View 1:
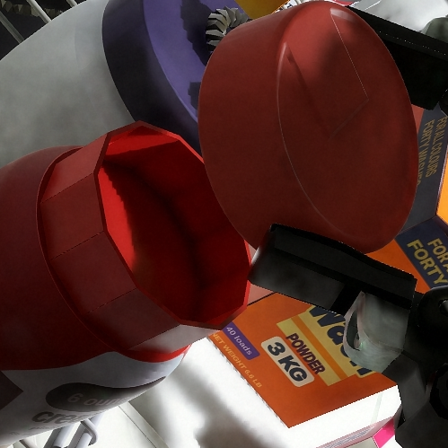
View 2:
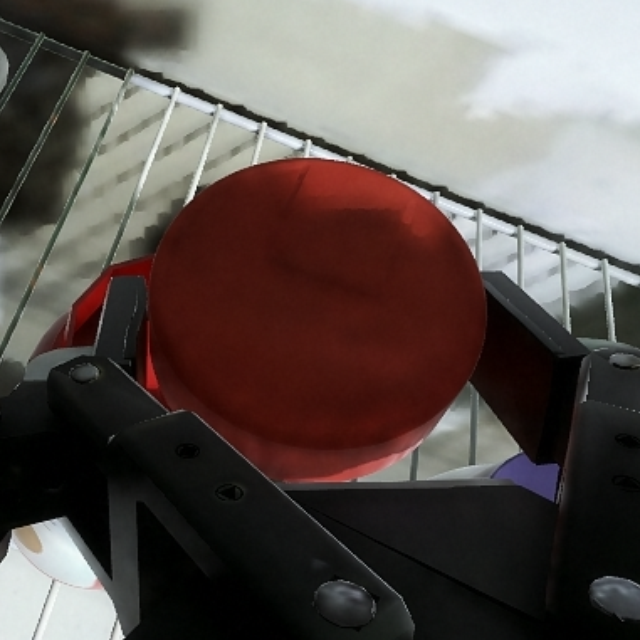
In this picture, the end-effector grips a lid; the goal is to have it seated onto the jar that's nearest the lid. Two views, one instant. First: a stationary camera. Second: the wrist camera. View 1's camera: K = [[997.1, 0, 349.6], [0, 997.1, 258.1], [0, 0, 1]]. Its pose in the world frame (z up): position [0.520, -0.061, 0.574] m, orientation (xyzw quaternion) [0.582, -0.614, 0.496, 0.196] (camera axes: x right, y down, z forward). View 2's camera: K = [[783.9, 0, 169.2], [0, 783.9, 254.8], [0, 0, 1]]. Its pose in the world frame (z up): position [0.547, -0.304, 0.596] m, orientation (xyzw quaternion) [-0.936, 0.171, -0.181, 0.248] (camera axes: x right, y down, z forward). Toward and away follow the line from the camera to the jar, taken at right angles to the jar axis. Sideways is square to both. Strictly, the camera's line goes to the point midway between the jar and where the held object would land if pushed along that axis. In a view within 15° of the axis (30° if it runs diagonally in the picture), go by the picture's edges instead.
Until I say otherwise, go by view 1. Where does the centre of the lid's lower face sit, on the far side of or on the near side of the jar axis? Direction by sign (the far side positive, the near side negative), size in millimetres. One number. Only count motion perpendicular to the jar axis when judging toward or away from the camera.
18.5
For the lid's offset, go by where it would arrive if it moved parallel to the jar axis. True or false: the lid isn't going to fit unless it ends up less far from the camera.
True
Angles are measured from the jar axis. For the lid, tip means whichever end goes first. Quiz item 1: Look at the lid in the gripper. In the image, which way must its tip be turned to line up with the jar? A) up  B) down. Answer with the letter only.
B
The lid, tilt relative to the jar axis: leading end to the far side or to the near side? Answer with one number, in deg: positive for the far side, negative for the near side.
12.4
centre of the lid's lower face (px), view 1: [283, 145]
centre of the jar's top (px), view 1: [181, 223]
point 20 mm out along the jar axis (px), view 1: [241, 191]
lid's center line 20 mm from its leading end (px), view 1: [345, 128]
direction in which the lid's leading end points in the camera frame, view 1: [-0.80, 0.14, 0.58]
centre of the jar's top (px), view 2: [184, 352]
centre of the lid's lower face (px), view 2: [301, 335]
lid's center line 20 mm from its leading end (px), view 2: [313, 289]
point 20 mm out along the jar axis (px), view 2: [209, 313]
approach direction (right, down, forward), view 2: [-0.25, 0.53, 0.81]
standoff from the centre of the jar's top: 27.0 mm
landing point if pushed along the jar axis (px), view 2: [257, 385]
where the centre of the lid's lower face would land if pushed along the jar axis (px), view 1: [204, 187]
